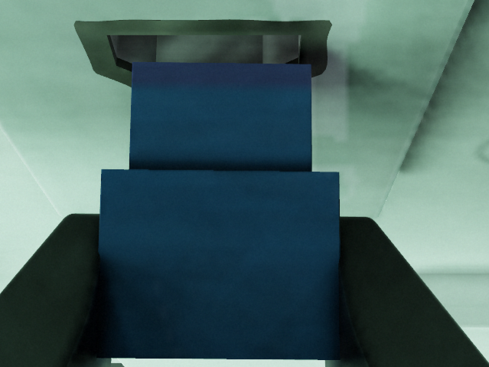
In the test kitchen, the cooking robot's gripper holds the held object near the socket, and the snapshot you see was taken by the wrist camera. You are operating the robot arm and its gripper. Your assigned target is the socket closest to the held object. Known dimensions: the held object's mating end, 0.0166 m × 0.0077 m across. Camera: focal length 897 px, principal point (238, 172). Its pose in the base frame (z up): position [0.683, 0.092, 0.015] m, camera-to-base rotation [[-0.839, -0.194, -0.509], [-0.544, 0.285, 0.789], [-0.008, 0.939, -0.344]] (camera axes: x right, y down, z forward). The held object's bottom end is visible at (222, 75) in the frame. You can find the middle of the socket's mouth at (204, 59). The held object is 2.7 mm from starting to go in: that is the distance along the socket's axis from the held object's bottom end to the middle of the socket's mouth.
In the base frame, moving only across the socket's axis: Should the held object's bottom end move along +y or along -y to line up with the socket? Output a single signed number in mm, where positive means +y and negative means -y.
+2.6
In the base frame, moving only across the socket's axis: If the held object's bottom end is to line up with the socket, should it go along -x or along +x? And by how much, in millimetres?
0.5 mm +x
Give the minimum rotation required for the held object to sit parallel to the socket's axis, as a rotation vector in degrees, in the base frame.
[8, 5, 0]
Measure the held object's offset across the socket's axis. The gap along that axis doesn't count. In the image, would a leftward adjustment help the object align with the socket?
Yes
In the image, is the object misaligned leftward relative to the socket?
No
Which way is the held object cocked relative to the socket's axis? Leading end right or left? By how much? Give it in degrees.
0°
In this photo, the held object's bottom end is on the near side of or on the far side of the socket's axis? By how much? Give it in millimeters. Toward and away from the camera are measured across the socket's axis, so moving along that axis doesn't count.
2.0 mm to the near side
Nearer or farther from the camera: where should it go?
farther
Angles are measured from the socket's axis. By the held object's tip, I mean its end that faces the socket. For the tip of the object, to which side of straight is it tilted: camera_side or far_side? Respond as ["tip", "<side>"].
["tip", "camera_side"]
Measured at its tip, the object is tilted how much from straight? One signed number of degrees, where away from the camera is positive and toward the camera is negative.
-10°
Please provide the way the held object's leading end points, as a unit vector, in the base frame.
[0.09, -0.14, -0.99]
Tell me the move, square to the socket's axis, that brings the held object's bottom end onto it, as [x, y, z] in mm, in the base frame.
[0.5, 2.6, 0.0]
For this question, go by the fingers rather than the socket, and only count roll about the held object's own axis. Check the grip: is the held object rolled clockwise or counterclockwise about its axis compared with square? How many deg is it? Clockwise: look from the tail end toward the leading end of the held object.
0°
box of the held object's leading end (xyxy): [133, 61, 310, 86]
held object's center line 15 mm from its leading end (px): (220, 229)
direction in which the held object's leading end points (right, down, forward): [0.01, -0.98, 0.18]
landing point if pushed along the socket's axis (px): (222, 50)
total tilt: 10°
